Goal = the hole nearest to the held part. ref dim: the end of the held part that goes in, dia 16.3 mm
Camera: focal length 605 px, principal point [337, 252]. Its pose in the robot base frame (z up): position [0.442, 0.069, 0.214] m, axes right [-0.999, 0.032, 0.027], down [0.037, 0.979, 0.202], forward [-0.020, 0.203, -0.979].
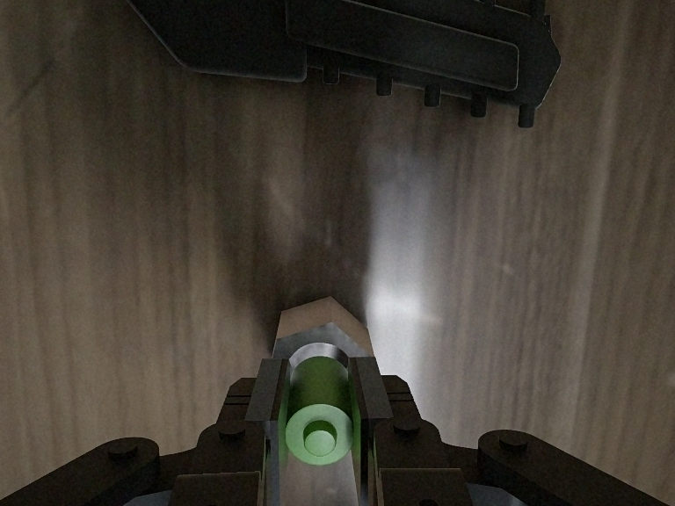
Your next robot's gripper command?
Swing the held part's tail end 5° nearer to the camera, pivoting on its leading end. Then slide it straight in.

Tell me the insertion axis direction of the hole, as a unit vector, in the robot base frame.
[0.00, 0.00, -1.00]

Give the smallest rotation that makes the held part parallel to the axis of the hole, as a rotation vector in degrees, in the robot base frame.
[5, 0, 0]
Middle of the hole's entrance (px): [319, 375]
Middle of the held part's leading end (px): [320, 382]
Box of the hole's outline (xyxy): [285, 342, 354, 407]
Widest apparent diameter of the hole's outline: 69 px
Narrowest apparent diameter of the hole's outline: 64 px
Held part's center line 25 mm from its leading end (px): [320, 436]
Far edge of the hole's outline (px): [319, 407]
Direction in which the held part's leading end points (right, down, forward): [-0.03, -0.29, 0.96]
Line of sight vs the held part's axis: 29°
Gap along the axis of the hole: 3.9 mm
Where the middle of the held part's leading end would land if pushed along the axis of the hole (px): [320, 376]
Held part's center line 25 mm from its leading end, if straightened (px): [320, 427]
